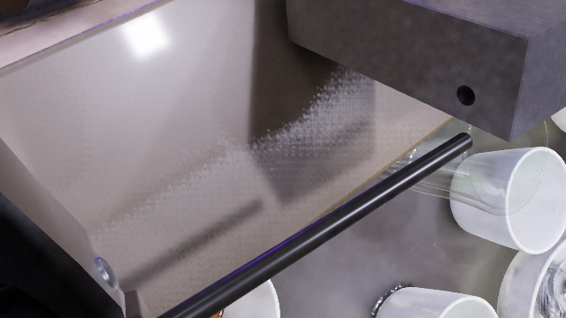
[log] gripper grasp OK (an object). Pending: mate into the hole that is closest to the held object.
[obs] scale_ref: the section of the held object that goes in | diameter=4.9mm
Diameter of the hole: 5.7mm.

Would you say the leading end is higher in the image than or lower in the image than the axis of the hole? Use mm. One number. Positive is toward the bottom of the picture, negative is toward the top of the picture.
+9.7

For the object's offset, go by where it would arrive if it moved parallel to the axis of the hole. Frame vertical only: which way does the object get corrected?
Toward the top

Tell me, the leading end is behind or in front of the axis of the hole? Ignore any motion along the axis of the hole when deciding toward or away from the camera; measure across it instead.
in front

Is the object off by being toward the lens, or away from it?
Toward the lens, 0.9 mm.

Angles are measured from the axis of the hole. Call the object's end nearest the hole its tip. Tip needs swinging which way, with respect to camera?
Away from the camera.

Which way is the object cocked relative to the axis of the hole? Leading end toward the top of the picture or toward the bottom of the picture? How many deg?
1 degree up
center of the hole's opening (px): (465, 95)
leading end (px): (468, 139)
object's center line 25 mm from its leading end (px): (391, 187)
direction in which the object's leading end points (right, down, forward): [0.82, -0.46, 0.32]
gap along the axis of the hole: 8.1 mm
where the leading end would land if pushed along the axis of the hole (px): (488, 126)
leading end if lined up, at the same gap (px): (445, 107)
